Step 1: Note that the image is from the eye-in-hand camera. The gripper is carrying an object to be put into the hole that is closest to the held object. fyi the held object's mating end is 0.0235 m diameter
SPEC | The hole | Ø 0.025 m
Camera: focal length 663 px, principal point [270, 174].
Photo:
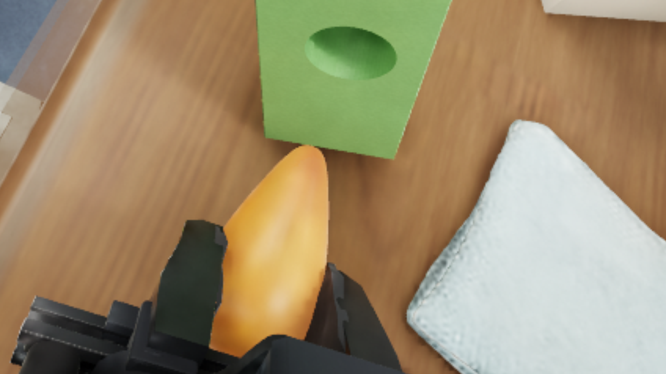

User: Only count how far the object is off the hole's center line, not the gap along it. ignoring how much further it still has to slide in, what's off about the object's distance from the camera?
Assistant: it's too far
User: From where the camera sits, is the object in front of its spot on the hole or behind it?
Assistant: behind
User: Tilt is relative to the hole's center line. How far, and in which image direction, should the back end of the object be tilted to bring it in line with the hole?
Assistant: 10° to the right
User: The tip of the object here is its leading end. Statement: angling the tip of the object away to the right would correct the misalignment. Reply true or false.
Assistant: false
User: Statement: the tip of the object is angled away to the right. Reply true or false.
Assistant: true
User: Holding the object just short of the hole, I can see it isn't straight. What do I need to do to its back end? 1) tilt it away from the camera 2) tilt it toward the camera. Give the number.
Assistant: 2
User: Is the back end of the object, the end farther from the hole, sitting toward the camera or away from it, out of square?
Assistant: Away from it
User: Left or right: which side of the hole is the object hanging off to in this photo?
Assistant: left
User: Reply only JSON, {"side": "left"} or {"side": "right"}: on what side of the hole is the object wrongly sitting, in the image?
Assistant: {"side": "left"}
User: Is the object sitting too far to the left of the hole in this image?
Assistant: Yes
